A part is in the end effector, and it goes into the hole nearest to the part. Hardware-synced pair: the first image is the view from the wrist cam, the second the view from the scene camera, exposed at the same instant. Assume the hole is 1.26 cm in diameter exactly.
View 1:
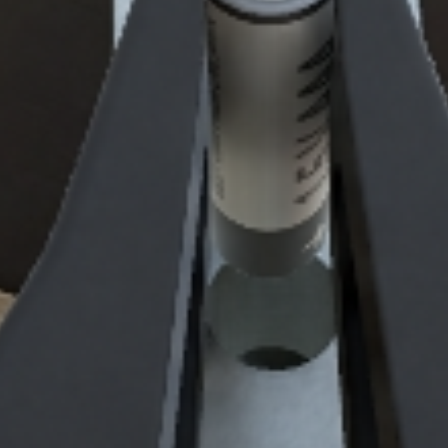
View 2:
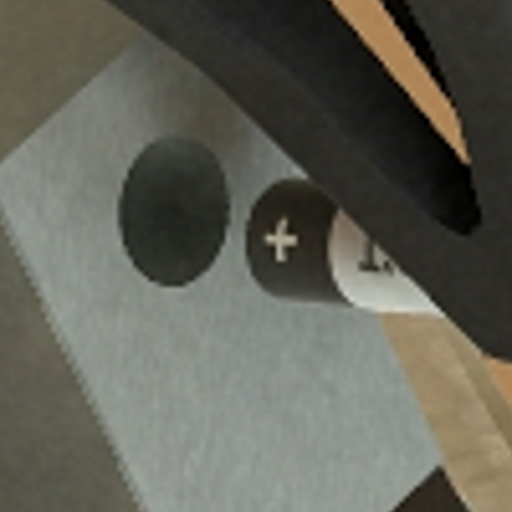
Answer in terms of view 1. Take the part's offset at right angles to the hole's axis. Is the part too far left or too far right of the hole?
left

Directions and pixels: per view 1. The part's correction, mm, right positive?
0.8 mm

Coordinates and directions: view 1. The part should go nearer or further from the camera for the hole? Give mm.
Nearer, 2.5 mm.

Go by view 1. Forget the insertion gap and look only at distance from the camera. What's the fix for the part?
Move it toward the camera.

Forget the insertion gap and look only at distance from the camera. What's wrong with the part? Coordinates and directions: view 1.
Too far from the camera.
